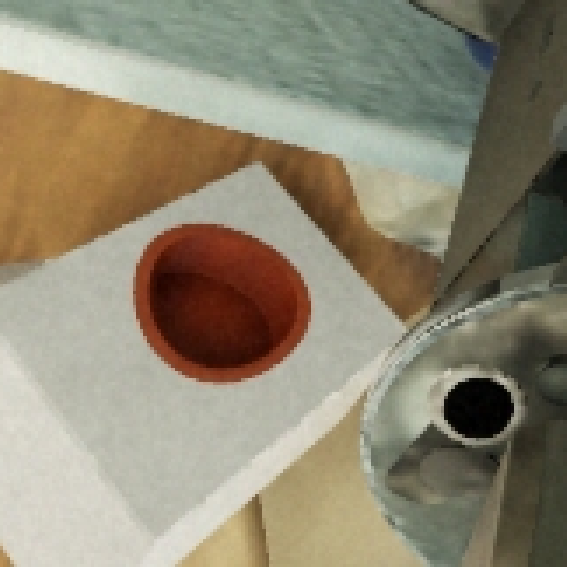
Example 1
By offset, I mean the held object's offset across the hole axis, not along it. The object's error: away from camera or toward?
Toward the camera.
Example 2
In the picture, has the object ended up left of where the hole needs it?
No
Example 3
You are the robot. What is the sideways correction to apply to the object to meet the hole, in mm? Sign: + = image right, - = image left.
-14.6 mm
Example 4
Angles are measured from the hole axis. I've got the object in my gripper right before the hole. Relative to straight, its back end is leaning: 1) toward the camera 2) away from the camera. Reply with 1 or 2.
2
